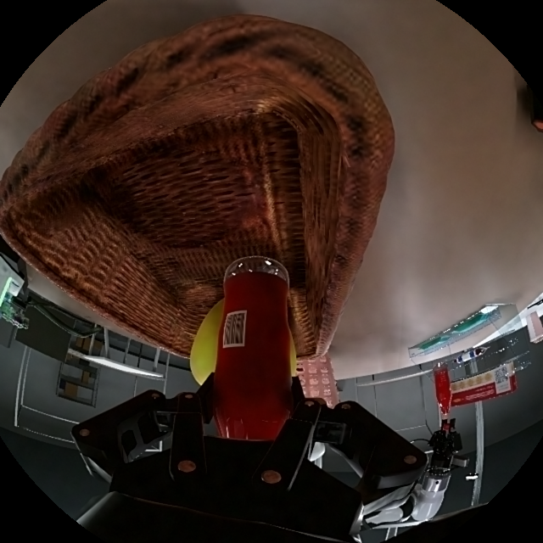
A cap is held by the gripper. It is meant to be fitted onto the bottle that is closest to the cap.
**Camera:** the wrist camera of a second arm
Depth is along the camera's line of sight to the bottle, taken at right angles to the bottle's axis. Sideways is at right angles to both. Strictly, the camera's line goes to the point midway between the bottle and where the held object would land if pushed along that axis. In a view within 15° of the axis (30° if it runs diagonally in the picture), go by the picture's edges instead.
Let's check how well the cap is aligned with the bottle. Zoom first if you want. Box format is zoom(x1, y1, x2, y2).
zoom(400, 380, 500, 480)
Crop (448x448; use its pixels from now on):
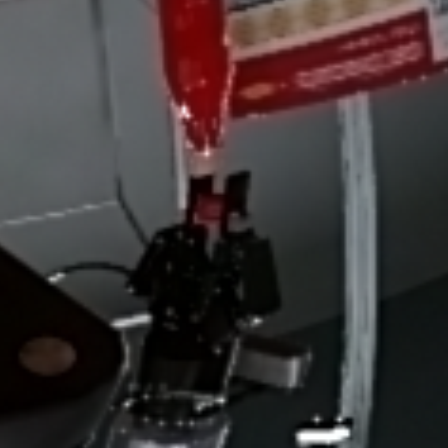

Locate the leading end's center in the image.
(217, 195)

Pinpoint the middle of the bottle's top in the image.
(206, 172)

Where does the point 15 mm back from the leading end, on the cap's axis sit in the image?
(212, 216)

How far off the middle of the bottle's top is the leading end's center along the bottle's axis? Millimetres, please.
Unclear at this size: probably 0 to 59 mm. A closer look would settle it.

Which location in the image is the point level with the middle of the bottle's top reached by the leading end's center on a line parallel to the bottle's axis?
(215, 171)

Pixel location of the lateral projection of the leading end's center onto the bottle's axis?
(208, 196)

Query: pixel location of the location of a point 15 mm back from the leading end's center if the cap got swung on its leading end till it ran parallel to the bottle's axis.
(218, 215)

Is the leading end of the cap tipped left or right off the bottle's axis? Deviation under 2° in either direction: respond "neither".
Right

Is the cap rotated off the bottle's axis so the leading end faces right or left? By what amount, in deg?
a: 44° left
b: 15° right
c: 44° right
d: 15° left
b
